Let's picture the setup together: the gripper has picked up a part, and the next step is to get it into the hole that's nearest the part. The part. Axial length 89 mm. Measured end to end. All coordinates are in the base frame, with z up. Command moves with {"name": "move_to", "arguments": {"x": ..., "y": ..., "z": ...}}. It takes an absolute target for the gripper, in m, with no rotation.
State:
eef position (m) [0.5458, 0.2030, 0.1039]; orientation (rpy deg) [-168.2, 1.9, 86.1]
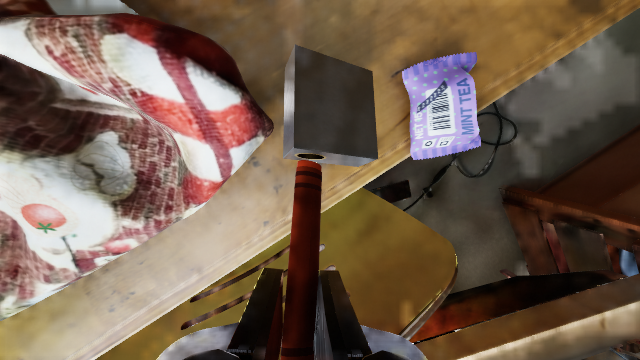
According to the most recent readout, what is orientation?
[-168.2, 1.9, 86.1]

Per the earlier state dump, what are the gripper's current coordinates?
[0.5458, 0.2030, 0.1039]
